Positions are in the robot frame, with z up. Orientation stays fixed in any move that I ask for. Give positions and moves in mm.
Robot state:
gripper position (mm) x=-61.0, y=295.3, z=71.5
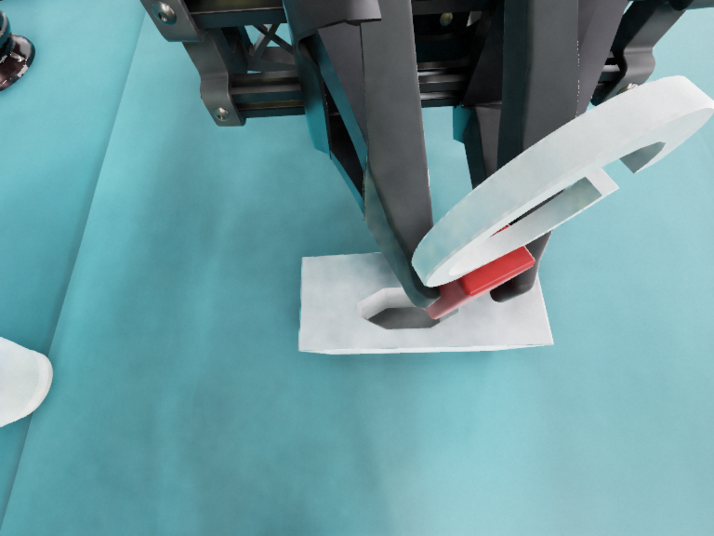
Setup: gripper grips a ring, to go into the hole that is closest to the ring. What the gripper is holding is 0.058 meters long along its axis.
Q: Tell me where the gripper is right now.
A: x=-61.0, y=295.3, z=71.5
